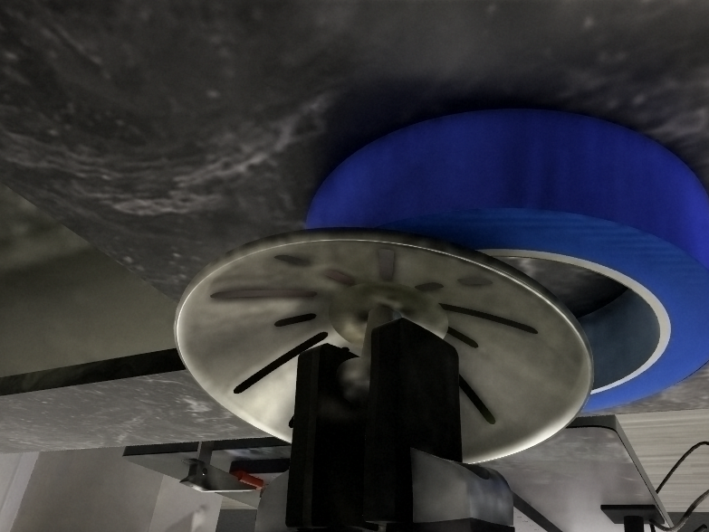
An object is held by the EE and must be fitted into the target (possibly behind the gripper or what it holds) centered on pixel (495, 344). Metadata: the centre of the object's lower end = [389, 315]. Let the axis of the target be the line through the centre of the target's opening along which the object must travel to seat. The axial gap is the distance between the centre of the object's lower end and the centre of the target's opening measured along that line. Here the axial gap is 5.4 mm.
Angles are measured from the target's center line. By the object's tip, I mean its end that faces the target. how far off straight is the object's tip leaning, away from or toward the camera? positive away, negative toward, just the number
+8°
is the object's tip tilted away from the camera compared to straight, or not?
yes
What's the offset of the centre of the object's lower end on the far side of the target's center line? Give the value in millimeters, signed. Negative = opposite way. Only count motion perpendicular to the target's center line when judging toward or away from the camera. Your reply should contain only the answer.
-20
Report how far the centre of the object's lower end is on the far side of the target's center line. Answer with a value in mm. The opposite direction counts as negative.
-20
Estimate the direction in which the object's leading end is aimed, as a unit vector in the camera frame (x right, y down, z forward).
[0.13, -0.82, 0.56]
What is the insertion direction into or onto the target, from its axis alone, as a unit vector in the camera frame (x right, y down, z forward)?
[0.11, -0.89, 0.45]
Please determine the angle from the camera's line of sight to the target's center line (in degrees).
62°
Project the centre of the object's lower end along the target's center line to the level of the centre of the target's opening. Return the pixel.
[391, 294]
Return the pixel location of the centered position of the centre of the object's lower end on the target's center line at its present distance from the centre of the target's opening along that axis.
[495, 362]
